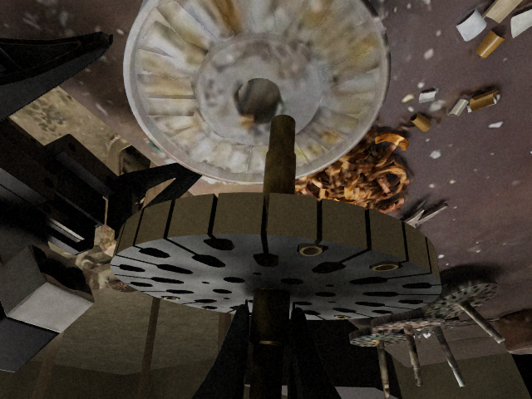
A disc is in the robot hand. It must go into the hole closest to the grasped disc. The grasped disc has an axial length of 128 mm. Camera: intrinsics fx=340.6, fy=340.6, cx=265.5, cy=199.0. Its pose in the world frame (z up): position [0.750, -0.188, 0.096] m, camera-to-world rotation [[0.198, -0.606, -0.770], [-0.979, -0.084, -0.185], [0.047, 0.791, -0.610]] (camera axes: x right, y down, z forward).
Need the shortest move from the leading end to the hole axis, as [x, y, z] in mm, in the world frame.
[7.6, 14.2, 0.0]
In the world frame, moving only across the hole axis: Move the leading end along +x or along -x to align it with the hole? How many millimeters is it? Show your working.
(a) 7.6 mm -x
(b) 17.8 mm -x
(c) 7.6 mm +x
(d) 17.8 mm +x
Move right ≈ -11.5 mm, along [0.28, -0.96, 0.00]
Move farther from the camera ≈ -11.3 mm, along [-0.96, -0.28, 0.00]
x: -11.5 × 0.28 + -11.3 × -0.96 = 7.6 mm
Answer: c
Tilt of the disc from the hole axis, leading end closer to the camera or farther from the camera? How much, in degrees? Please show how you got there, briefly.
If it were straight, the disc would be seen about 40° from end-on
It's seen about 49° from end-on
Its back end leans 49 - 40 = 9° farther from the camera, so its leading end points closer to the camera
Answer: closer, 9°
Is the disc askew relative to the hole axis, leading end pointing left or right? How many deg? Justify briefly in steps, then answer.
Leading end at (283, 122)
50 mm back along its center line: (277, 206)
If it were straight, that would be at (292, 196)
The difference has a component of 14.9 px left
At about 2.2 px/mm, that's 14.9 / 2.2 = 6.8 mm
Its back end leans asin(6.8 / 50) = 8° that way, so its leading end points right
Answer: right, 8°
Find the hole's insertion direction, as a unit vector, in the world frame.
[0.00, 0.00, -1.00]
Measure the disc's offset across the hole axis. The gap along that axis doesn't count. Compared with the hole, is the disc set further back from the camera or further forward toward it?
Further back
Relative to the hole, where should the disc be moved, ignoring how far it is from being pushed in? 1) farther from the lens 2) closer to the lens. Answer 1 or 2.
2
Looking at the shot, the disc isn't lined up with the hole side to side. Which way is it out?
Right
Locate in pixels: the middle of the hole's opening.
(259, 100)
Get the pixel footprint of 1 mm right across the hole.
1.9
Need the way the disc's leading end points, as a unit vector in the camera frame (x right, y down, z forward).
[0.07, -0.88, 0.47]
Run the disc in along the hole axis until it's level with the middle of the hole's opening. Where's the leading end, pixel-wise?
(282, 115)
